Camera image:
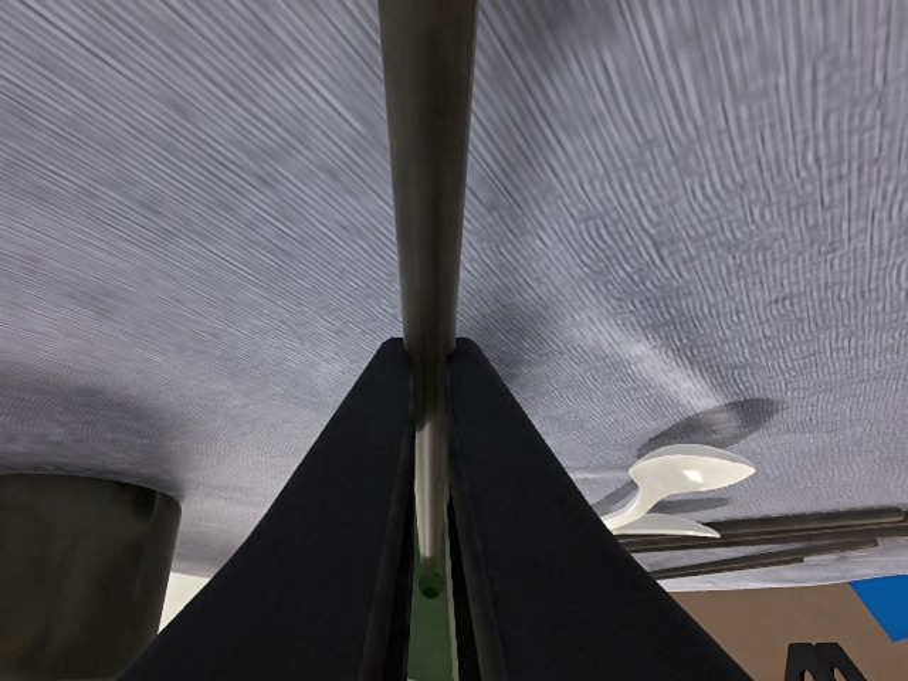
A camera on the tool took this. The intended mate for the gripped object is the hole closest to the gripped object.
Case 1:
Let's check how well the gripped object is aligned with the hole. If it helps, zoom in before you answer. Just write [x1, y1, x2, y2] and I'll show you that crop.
[370, 480, 520, 630]
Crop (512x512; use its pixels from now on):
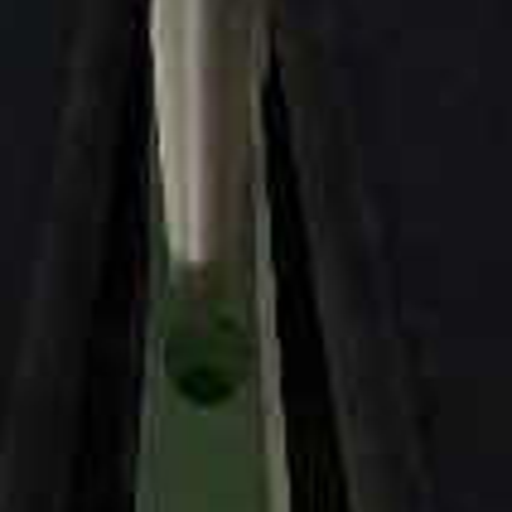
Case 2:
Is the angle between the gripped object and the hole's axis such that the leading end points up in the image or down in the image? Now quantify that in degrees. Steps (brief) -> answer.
Leading end at (203, 285)
30 mm back along its center line: (203, 147)
If it were straight, that would be at (211, 205)
The difference has a component of 58.3 px up in the image
At about 18.67 px/mm, that's 58.3 / 18.67 = 3.1 mm
Its tail end leans asin(3.1 / 30) = 6° that way, so its leading end points down in the image
Answer: 6 deg down
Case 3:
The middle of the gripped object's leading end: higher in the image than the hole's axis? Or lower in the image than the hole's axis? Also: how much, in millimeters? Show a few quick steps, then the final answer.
Leading end at (203, 285), hole at (207, 357)
Gap along the axis ≈ 2.7 mm
Pushed straight in, it lands at (203, 291)
Its miss has a component of 66.3 px up in the image
Scale that way ≈ 15.45 px/mm
Offset = 66.3 / 15.45 = 4.3 mm
Answer: 4.3 mm higher
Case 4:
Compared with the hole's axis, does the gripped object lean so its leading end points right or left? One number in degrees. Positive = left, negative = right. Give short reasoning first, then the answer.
Leading end at (203, 285)
30 mm back along its center line: (203, 147)
If it were straight, that would be at (211, 205)
The difference has a component of 8.8 px left
At about 17.95 px/mm, that's 8.8 / 17.95 = 0.5 mm
Its tail end leans asin(0.5 / 30) = 1° that way, so its leading end points right
Answer: -1
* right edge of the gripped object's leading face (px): (236, 285)
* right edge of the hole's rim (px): (250, 357)
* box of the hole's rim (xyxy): [164, 311, 250, 404]
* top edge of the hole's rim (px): (208, 310)
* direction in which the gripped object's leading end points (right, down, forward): [-0.03, 0.59, 0.81]
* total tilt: 6 deg
